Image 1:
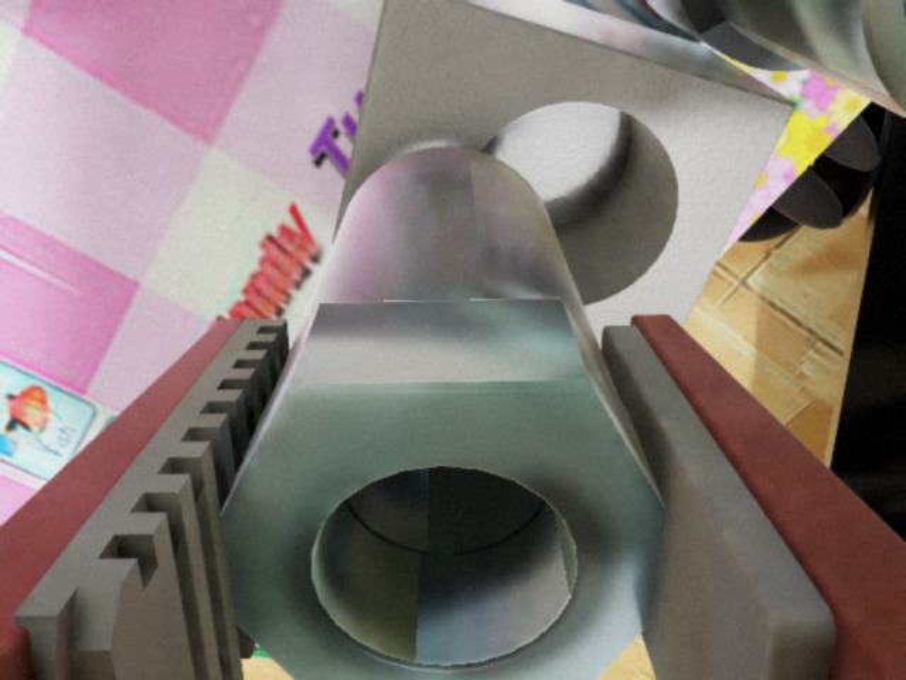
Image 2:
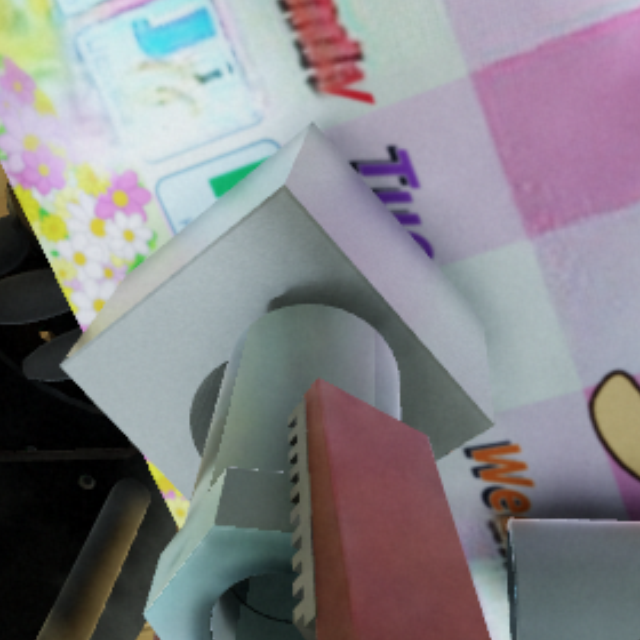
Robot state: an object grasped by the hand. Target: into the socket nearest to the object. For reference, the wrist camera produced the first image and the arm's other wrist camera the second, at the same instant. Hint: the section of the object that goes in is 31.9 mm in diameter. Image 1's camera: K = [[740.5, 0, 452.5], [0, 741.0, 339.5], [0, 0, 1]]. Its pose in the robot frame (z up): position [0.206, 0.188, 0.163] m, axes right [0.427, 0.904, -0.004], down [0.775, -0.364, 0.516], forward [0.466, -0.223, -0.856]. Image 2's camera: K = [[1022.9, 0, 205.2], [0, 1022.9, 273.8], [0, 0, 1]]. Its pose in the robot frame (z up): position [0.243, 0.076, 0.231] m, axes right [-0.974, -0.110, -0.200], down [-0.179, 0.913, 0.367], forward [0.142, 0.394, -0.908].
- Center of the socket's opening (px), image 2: [273, 428]
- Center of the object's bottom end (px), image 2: [311, 381]
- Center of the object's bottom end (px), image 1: [446, 254]
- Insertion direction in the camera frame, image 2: [0.20, -0.37, 0.91]
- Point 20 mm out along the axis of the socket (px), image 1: [587, 266]
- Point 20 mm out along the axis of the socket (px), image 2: [258, 483]
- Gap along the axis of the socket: 11.4 mm
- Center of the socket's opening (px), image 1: [568, 212]
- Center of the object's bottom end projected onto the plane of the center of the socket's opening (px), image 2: [317, 354]
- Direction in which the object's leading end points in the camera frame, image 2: [0.15, -0.41, 0.90]

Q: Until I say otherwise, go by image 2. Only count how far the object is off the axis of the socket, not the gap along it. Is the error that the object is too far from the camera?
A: No

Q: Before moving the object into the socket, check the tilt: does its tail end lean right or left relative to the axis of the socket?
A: Right

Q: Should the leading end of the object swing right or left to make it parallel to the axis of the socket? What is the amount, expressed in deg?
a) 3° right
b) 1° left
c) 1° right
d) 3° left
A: a
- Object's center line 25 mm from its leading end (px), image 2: [303, 458]
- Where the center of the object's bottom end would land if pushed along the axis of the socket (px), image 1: [447, 225]

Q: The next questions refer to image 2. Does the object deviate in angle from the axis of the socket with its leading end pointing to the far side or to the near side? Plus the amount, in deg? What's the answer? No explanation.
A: 2° to the near side

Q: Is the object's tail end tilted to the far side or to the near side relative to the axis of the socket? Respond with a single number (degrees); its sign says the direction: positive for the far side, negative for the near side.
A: +2
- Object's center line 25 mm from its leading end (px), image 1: [446, 330]

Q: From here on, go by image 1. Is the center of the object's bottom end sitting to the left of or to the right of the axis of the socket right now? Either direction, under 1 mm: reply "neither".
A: Left

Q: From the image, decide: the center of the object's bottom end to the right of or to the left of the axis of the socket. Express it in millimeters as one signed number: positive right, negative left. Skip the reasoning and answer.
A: -19.5
